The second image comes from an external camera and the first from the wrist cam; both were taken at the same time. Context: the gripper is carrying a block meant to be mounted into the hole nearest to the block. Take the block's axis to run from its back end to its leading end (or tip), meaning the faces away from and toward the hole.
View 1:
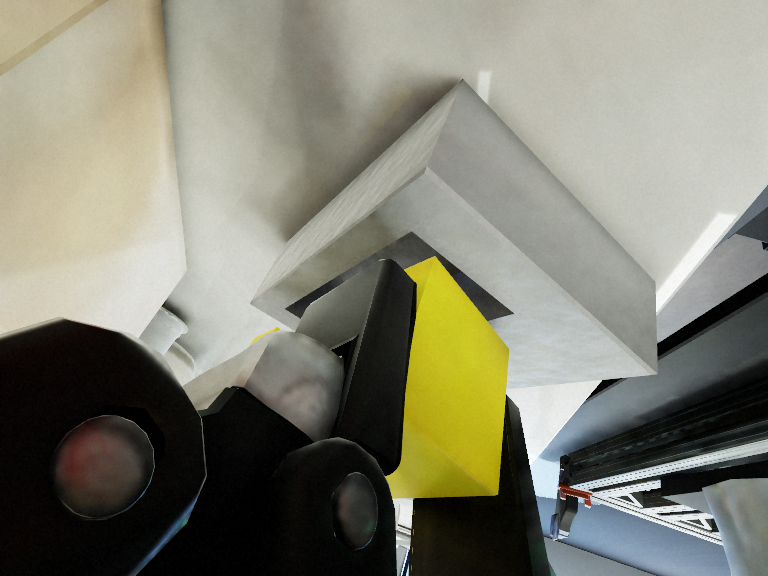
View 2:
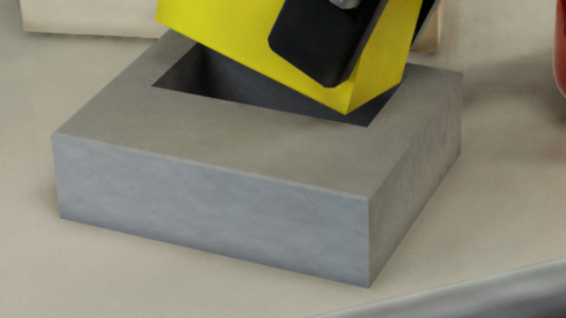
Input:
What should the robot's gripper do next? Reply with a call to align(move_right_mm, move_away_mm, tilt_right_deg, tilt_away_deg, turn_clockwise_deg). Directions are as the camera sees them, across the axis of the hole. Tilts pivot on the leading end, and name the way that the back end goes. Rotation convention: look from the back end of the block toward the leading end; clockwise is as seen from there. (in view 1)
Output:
align(-0.1, -0.4, 0, 14, -9)

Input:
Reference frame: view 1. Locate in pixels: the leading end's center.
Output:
(367, 340)

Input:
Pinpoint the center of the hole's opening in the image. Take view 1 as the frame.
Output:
(379, 310)

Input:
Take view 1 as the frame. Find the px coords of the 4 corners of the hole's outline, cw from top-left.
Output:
(284, 308), (411, 230), (514, 313), (360, 355)

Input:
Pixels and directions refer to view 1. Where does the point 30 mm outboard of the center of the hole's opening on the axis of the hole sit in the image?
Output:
(334, 424)

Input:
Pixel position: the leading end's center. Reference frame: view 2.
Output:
(276, 52)

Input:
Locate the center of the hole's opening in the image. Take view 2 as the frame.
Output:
(279, 81)

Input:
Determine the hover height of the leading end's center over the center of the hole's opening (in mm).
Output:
8.6

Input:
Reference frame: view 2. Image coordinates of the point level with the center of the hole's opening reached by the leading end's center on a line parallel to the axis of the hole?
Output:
(277, 81)

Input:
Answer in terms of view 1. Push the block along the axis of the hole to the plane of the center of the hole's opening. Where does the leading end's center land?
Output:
(379, 311)

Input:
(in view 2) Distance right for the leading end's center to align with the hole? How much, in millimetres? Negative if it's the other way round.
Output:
0.4
